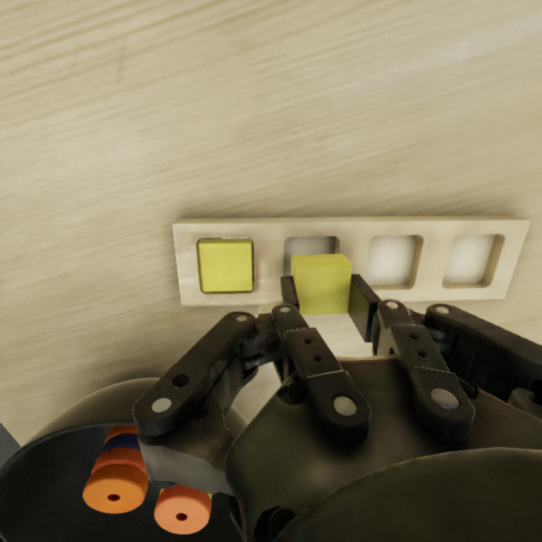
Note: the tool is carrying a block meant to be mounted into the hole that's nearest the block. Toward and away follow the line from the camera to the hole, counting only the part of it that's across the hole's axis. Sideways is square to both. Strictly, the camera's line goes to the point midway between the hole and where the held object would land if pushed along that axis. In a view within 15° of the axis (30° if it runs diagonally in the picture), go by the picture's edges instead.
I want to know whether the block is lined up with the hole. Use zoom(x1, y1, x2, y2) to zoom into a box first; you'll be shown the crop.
zoom(250, 200, 390, 340)
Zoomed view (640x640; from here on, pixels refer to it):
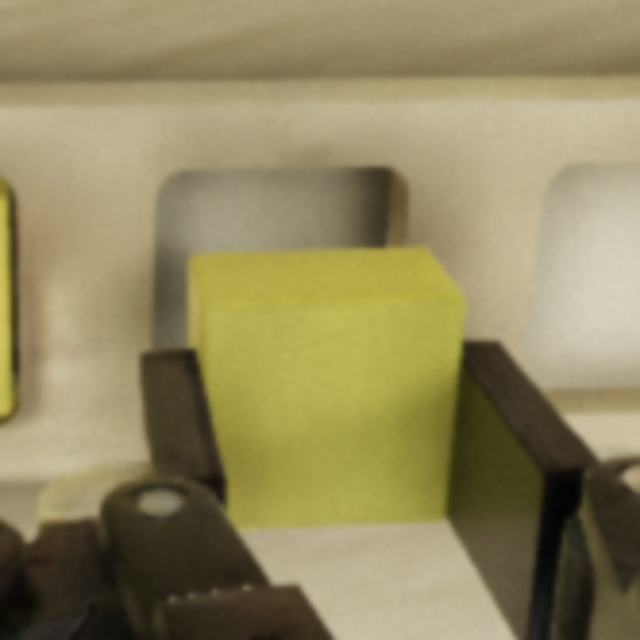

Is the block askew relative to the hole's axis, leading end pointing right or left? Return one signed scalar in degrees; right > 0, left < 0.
1.6

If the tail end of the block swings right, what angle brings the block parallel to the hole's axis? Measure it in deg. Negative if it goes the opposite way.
1.6

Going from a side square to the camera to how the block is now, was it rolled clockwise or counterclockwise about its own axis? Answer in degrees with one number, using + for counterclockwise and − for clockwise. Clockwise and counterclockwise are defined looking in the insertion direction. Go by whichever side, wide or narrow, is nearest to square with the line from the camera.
-22.8

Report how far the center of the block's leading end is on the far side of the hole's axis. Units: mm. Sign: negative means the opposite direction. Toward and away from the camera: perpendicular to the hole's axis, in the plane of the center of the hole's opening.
6

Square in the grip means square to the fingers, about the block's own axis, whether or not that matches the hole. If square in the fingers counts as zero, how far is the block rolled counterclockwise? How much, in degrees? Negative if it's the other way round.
-0.3
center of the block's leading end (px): (303, 357)
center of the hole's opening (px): (277, 299)
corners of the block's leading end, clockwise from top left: (187, 251), (429, 243), (411, 456), (185, 464)
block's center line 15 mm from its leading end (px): (325, 410)
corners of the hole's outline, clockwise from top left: (155, 169), (412, 166), (389, 419), (150, 425)
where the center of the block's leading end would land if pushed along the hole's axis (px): (292, 334)
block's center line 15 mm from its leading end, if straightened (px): (328, 407)
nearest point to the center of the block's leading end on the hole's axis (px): (288, 321)
